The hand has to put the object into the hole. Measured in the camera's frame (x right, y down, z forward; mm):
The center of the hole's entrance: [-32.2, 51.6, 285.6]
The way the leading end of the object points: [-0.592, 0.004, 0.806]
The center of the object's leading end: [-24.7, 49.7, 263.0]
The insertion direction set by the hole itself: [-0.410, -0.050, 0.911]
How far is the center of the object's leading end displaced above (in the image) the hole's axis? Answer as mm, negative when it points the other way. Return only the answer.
+3.1
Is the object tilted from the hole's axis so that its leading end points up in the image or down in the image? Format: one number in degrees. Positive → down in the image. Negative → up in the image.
+2.8
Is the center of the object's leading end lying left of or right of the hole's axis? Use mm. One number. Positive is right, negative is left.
-2.4
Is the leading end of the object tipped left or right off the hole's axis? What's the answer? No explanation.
left
